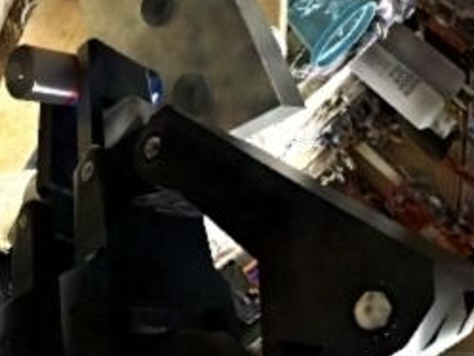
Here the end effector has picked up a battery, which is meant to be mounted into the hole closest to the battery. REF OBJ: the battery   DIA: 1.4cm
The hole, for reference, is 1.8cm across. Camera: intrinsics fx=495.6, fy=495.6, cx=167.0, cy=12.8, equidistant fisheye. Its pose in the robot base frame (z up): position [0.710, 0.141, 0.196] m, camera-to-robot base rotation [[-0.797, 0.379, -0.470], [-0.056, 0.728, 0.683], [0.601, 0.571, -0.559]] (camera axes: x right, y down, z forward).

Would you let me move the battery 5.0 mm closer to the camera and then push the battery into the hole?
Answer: No. That move goes the wrong way. Swing the battery's rear end 4° closer to the camera, pivoting on its leading end. Shift the battery 5.0 mm farther from the camera. Then push it straight in.
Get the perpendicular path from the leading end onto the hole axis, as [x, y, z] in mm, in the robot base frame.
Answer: [1.9, 2.2, -4.1]
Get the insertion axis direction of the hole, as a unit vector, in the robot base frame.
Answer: [-0.75, 0.66, 0.00]
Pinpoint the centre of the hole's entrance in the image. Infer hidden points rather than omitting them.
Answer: x=191, y=95
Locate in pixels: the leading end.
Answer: x=146, y=90
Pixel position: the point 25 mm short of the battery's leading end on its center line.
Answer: x=88, y=82
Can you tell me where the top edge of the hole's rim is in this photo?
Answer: x=194, y=71
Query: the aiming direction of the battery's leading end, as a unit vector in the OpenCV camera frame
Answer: [0.61, 0.20, 0.76]
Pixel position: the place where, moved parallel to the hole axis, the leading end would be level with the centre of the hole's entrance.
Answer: x=202, y=96
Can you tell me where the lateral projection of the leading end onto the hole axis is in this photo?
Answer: x=134, y=88
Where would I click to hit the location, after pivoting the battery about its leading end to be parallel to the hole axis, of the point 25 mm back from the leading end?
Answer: x=92, y=83
